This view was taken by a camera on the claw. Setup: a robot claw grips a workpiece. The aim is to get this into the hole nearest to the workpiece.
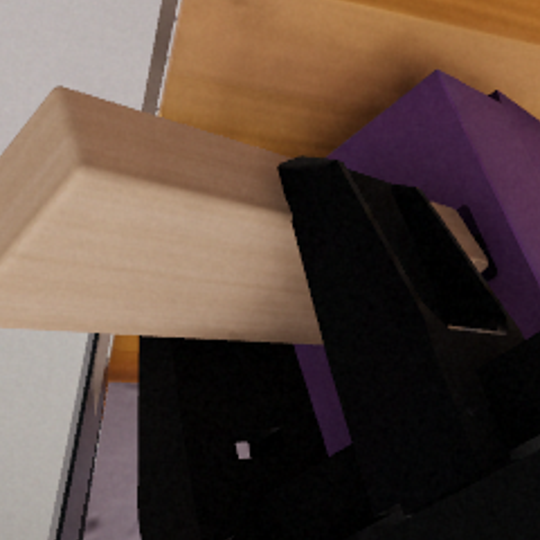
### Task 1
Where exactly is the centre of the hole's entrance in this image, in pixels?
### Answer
(426, 274)
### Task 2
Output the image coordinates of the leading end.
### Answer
(425, 278)
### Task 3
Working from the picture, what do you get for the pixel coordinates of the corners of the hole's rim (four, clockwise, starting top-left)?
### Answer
(362, 275), (466, 202), (499, 274), (387, 345)
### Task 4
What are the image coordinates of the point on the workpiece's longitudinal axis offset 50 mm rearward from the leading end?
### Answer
(245, 247)
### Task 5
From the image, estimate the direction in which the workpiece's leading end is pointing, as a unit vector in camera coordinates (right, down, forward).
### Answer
[0.59, 0.26, 0.76]
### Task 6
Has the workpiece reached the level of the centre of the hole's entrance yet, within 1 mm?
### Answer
yes
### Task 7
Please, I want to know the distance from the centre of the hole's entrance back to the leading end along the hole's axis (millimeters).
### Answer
1 mm
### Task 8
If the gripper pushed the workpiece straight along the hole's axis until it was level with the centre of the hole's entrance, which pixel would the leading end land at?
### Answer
(427, 279)
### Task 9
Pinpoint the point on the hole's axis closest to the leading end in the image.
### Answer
(425, 274)
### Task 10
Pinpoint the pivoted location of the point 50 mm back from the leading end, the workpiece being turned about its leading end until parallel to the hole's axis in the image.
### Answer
(245, 249)
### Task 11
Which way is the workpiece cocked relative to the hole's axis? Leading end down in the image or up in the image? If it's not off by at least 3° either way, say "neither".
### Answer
neither
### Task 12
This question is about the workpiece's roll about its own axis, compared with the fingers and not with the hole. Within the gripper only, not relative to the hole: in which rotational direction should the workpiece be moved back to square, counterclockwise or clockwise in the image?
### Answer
Clockwise
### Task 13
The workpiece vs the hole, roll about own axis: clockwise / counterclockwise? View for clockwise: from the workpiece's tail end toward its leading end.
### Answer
counterclockwise
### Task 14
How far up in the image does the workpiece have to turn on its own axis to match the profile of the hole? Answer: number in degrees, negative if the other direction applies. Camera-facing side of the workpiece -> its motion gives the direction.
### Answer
-9
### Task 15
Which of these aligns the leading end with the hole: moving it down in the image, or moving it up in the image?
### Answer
up
